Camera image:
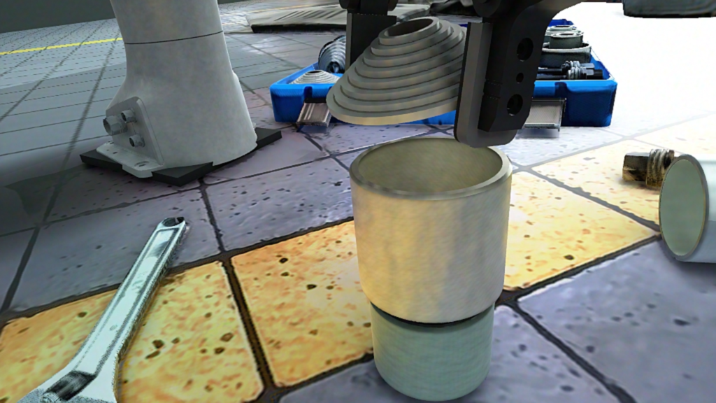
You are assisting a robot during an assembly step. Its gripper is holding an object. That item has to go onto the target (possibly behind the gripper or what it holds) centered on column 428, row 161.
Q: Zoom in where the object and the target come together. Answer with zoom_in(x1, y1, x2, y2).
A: zoom_in(220, 0, 550, 330)
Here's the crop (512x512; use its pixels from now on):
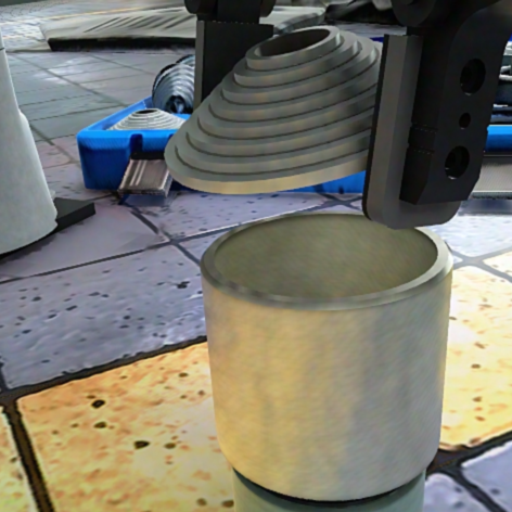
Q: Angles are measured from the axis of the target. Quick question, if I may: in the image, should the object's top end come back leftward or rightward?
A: It should come back 10° rightward.
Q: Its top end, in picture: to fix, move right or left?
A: right
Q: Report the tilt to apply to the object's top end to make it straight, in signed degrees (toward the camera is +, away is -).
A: -8°
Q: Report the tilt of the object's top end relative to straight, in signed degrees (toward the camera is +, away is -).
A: +8°
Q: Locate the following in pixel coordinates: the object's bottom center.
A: [308, 125]
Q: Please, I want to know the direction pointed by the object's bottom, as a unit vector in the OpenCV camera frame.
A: [0.27, 0.81, 0.53]
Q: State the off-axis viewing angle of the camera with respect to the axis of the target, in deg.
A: 68
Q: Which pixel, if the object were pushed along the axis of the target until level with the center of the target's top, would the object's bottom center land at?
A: [311, 252]
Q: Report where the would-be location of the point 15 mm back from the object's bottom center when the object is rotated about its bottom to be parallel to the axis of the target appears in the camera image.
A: [307, 63]
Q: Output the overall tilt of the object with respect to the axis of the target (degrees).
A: 12
